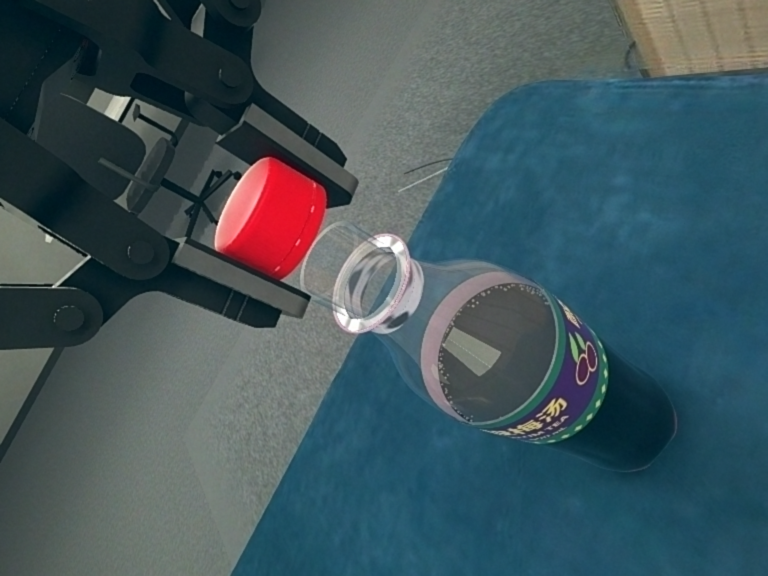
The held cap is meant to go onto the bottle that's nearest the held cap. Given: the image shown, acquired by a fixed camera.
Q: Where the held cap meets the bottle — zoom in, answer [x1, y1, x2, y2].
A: [190, 150, 410, 370]
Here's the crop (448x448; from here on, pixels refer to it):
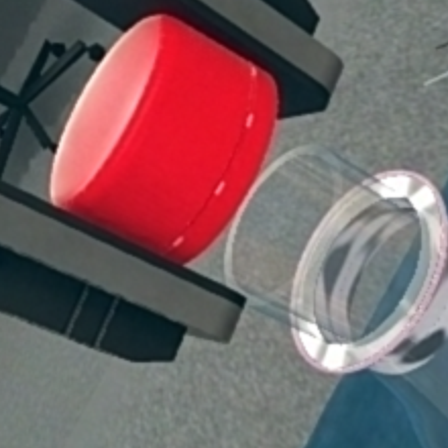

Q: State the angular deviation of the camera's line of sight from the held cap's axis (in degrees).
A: 69°

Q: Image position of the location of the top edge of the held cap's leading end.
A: [264, 71]

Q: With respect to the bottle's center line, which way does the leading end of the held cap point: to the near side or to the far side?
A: Near side

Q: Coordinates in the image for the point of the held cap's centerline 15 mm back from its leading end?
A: [115, 116]

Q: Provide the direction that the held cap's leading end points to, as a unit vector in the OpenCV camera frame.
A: [0.74, 0.39, 0.55]

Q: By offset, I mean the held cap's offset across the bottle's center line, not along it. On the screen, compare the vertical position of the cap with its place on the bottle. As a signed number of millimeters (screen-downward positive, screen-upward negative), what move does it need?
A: +2.1 mm

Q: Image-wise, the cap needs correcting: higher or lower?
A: Lower

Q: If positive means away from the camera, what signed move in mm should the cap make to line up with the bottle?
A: -6.8 mm

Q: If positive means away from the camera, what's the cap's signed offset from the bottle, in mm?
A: +6.8 mm

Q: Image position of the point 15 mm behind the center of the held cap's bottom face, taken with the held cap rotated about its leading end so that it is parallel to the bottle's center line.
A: [119, 116]

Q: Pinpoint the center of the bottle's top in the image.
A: [280, 223]

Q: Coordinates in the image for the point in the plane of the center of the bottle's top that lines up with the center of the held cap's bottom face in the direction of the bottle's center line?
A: [265, 198]

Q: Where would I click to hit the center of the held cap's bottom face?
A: [212, 168]
